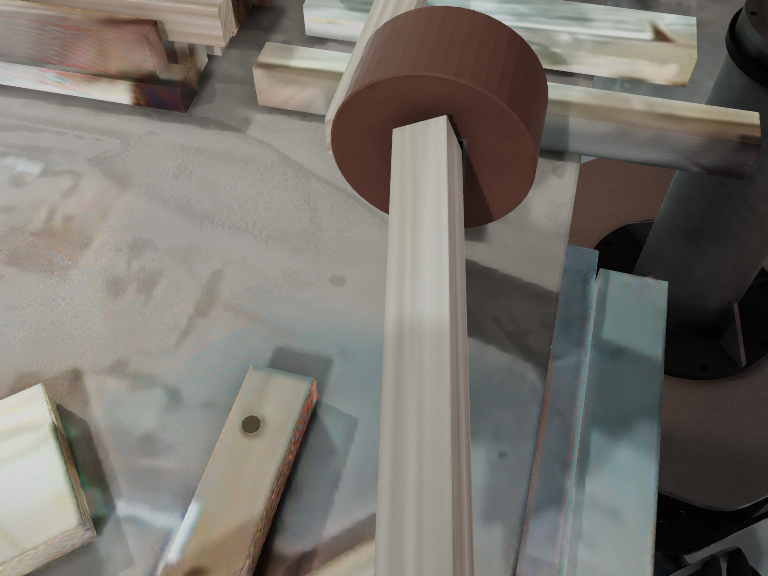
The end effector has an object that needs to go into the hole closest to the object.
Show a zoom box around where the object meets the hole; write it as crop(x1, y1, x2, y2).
crop(240, 10, 580, 350)
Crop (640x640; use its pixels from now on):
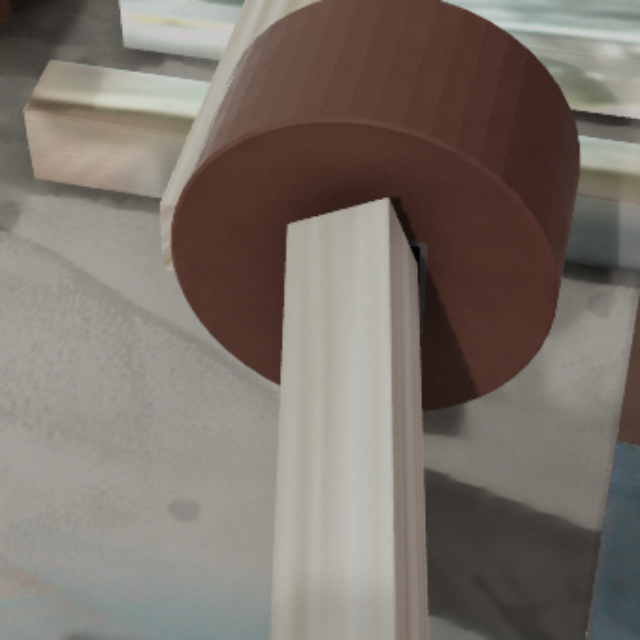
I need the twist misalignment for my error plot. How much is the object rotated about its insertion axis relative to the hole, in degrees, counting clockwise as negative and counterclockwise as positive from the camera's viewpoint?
18°
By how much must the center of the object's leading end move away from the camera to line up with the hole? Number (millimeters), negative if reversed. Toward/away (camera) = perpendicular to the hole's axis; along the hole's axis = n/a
15
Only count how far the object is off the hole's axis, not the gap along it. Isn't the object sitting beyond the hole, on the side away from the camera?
No
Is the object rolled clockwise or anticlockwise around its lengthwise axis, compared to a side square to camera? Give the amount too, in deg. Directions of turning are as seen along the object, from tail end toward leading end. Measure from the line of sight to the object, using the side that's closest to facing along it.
19° anticlockwise
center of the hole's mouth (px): [358, 282]
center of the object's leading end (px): [353, 244]
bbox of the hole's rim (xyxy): [298, 231, 420, 330]
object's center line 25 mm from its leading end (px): [352, 354]
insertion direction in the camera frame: [0.24, -0.78, 0.58]
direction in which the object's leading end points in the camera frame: [0.04, -0.82, 0.57]
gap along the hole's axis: 6 mm
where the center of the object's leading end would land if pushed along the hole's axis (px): [360, 219]
